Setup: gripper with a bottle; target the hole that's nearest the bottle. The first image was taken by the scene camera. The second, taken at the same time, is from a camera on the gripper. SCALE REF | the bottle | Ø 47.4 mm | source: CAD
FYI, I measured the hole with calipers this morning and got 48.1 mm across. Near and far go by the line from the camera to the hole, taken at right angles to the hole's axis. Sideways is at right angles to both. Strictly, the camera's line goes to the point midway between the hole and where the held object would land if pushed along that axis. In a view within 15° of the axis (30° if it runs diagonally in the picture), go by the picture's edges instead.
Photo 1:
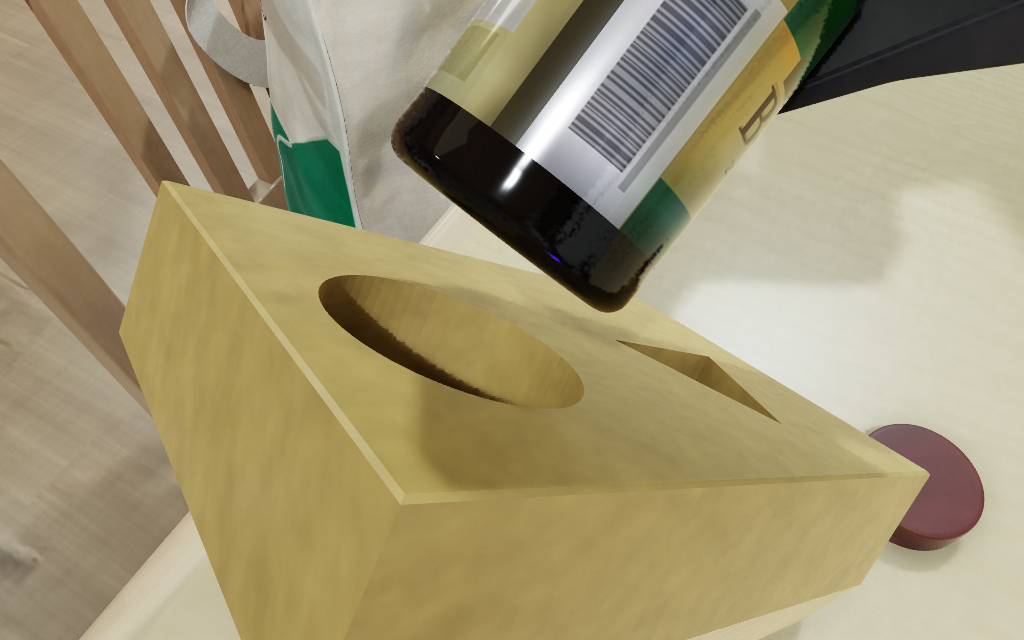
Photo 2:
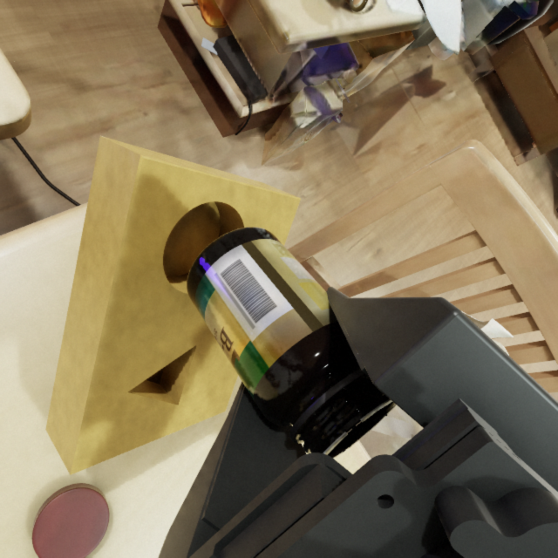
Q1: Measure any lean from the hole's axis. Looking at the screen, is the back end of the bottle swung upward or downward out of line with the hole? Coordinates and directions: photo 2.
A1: downward
